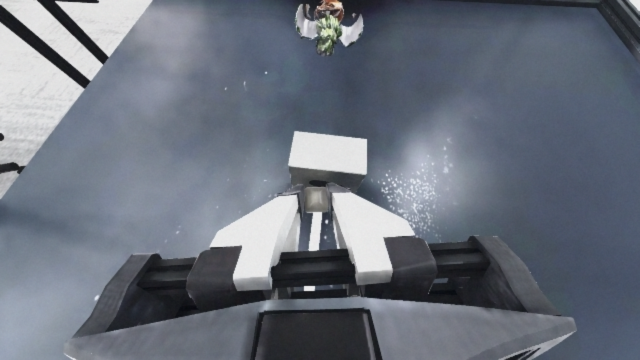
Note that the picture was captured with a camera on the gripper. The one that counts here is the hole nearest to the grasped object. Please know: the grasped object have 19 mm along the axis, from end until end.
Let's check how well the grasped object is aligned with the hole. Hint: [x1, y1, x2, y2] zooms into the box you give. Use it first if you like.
[260, 130, 360, 230]
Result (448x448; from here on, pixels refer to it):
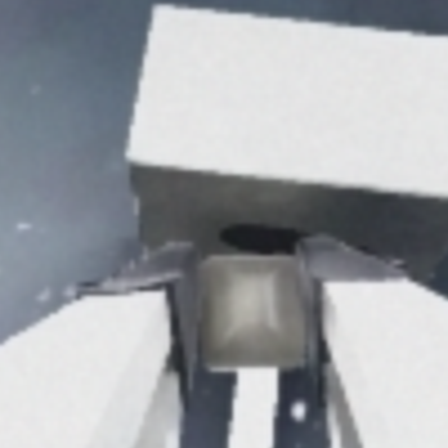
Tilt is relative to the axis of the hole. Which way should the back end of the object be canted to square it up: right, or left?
It should be canted left.
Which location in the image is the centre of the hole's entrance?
[271, 241]
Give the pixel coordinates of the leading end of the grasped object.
[249, 259]
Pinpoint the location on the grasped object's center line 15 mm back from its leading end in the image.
[253, 342]
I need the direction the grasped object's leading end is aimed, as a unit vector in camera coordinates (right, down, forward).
[-0.05, -0.91, 0.40]
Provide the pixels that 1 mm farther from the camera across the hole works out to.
2.3
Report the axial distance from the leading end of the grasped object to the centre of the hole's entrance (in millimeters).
3.9 mm
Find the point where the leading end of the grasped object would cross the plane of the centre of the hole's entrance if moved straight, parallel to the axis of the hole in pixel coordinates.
[251, 239]
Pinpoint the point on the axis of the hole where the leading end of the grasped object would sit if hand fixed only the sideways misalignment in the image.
[269, 261]
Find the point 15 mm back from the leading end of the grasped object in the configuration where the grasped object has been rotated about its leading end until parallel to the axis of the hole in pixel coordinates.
[239, 342]
